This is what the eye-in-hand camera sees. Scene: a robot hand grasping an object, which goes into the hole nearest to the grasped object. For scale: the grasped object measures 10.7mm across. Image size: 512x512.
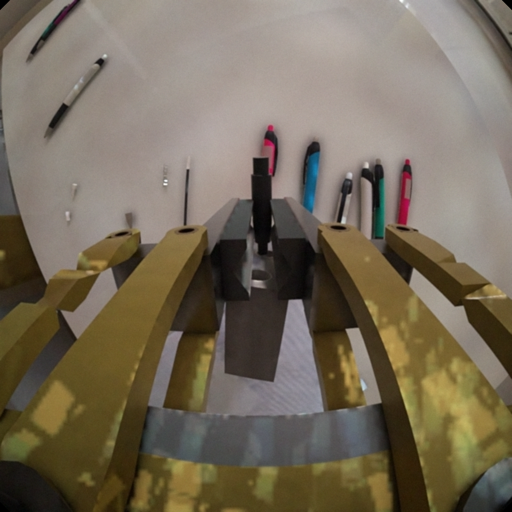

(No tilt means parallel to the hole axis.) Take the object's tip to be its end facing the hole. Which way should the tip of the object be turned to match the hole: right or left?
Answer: Left
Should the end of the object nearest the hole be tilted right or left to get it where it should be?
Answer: left
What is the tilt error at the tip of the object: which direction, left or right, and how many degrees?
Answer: Right, 6°
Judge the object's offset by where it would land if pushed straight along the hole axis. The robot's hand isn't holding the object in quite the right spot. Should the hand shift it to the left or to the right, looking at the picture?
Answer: It should shift it to the right.
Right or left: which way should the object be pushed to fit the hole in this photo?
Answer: It should be pushed to the right.
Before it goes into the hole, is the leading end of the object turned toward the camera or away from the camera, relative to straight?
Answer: away
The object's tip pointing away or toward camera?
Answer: away
